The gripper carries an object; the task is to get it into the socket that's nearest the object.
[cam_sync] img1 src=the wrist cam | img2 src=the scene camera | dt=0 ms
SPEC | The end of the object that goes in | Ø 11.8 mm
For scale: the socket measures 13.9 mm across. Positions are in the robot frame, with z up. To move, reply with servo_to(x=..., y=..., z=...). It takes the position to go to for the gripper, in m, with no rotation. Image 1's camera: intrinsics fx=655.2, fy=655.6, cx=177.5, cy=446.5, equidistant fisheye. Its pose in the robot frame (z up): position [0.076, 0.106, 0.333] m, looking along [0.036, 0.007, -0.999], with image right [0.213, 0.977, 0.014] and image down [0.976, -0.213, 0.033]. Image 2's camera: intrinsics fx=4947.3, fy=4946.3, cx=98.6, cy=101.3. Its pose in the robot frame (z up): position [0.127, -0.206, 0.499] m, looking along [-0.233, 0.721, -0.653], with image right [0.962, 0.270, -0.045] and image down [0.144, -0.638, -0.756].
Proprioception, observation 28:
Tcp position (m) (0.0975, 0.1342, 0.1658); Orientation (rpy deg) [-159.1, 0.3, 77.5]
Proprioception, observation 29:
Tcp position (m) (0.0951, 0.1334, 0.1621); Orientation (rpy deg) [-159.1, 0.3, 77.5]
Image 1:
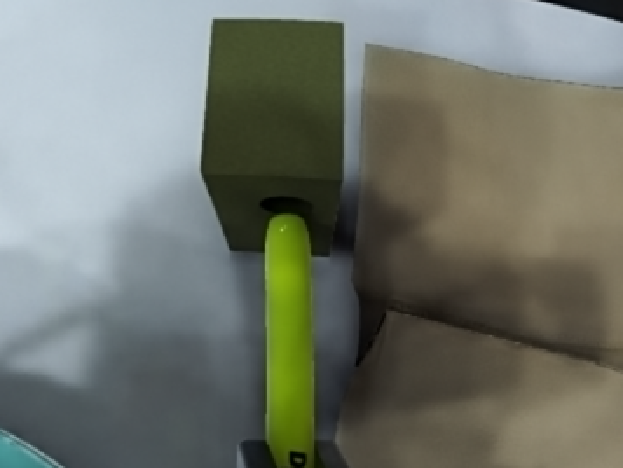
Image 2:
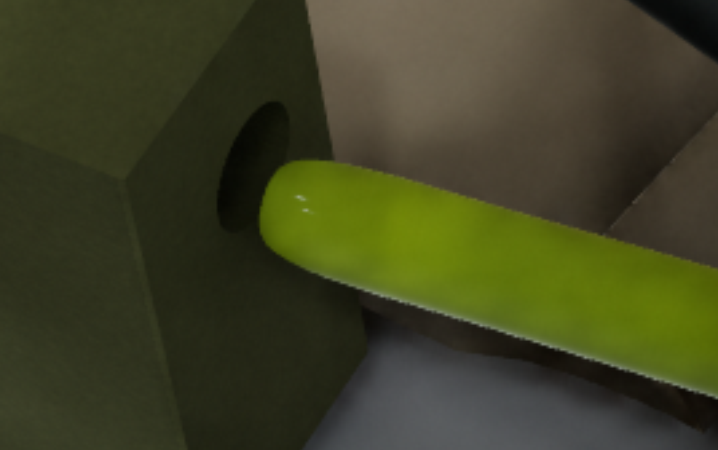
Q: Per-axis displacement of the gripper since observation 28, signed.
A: (-0.0024, -0.0008, -0.0037)
